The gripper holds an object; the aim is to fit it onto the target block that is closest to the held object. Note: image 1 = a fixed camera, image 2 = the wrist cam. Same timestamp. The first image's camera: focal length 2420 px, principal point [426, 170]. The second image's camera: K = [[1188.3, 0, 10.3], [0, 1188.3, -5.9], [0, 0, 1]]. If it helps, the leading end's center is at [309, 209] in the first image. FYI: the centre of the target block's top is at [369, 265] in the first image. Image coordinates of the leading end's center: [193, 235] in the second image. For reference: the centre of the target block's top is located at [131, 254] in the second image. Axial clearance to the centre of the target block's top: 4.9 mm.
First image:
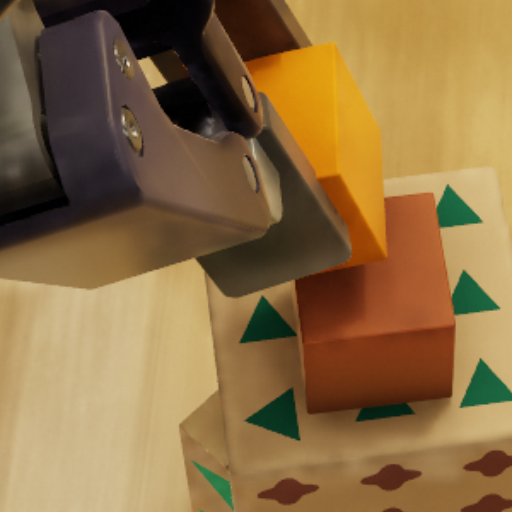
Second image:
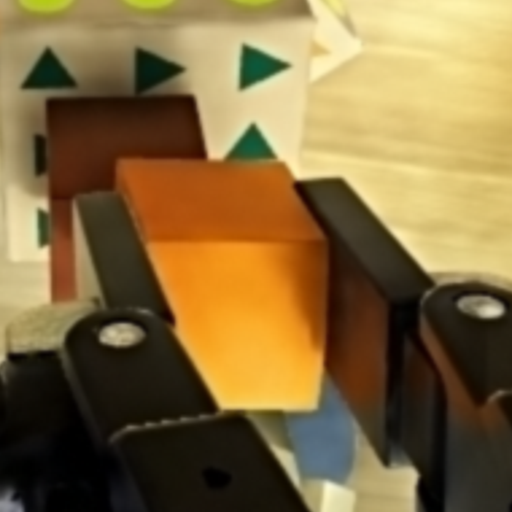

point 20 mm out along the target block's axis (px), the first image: [369, 200]
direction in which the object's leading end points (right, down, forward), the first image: [0.27, 0.54, 0.80]
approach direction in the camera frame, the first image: [-0.02, 0.53, 0.85]
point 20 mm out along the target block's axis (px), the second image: [142, 355]
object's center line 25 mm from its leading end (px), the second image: [233, 326]
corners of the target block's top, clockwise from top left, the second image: [48, 197], [217, 194], [208, 308], [50, 311]
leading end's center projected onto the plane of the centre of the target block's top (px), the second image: [189, 213]
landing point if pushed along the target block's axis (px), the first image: [310, 225]
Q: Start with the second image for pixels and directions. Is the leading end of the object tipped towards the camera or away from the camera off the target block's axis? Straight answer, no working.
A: away
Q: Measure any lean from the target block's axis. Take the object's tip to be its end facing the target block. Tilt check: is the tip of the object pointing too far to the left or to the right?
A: left
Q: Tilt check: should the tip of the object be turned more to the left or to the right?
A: right
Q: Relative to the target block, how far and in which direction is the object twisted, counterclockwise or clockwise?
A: It's twisted 5° clockwise.
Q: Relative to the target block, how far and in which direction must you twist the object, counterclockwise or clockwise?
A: Twist it 5° counterclockwise.
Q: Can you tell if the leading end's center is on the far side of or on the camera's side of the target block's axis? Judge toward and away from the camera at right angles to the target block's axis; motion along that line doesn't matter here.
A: camera's side
